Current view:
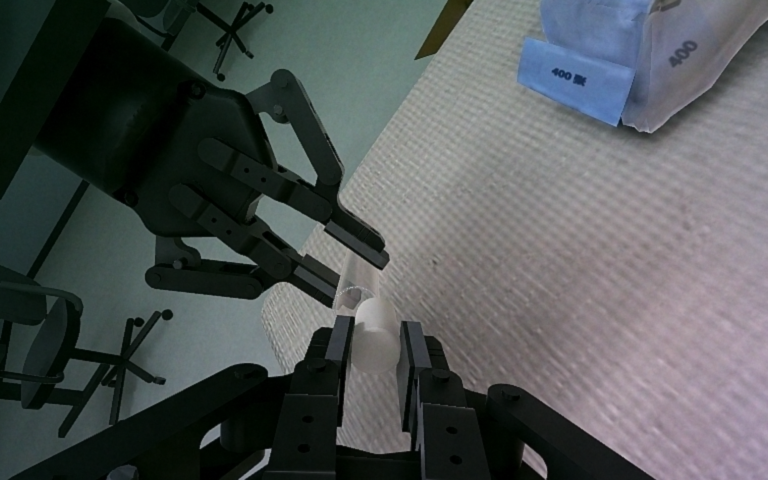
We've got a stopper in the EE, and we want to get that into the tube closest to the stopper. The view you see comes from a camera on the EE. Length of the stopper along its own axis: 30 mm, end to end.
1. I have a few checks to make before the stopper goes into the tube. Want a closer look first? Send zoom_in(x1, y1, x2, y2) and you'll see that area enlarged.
zoom_in(290, 240, 420, 370)
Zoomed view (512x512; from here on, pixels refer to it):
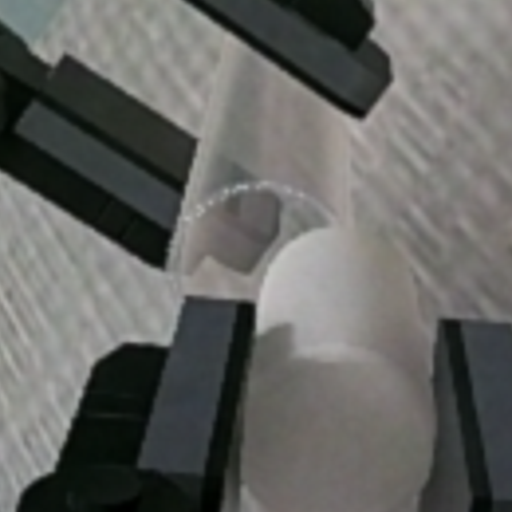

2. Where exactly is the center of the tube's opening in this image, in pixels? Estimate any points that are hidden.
(261, 272)

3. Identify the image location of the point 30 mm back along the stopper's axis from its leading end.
(333, 445)

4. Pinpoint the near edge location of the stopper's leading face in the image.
(343, 222)

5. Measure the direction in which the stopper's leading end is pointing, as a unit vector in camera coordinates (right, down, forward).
[0.00, -0.31, 0.95]

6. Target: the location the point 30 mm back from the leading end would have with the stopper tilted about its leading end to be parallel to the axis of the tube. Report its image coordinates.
(340, 409)

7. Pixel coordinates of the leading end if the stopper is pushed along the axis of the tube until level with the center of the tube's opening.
(339, 287)

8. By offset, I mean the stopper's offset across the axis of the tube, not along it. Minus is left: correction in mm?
-8.4 mm

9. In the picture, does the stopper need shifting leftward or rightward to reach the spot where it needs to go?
It needs shifting leftward.

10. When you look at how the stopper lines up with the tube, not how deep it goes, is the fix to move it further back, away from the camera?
No

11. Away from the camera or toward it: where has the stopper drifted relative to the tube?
Away from it

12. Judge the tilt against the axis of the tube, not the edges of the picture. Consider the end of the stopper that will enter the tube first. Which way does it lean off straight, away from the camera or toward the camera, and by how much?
Toward the camera, 7°

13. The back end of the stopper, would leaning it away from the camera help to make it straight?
No
